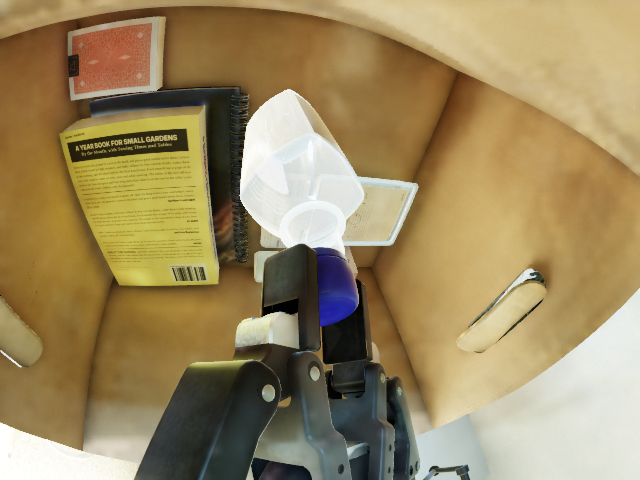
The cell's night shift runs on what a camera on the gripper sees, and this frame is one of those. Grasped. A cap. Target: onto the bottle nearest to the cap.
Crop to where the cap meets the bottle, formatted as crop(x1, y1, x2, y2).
crop(240, 210, 380, 350)
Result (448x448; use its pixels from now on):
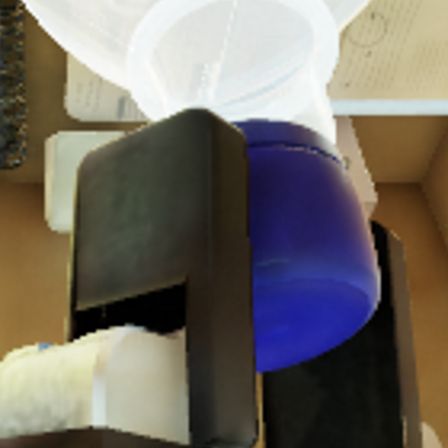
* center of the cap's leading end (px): (234, 187)
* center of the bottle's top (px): (257, 147)
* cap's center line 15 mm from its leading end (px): (258, 282)
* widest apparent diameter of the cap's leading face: 221 px
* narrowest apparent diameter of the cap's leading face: 125 px
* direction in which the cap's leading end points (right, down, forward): [-0.21, -0.74, 0.64]
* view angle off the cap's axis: 56°
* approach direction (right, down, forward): [-0.19, -0.67, 0.71]
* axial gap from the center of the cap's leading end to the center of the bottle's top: 5.3 mm
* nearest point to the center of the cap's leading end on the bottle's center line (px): (265, 175)
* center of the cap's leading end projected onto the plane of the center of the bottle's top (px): (227, 158)
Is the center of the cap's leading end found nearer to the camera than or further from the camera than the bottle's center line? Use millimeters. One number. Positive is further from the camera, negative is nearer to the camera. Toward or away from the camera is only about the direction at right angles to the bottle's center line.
0.7
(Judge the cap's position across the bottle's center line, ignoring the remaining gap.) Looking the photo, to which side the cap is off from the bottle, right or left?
Left
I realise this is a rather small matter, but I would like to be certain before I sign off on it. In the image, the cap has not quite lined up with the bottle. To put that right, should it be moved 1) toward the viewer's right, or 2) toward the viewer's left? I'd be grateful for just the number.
1
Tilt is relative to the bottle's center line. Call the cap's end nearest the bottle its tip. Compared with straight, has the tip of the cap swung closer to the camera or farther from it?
closer
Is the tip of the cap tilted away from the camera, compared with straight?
No
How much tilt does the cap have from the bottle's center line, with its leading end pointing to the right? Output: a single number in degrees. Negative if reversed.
0
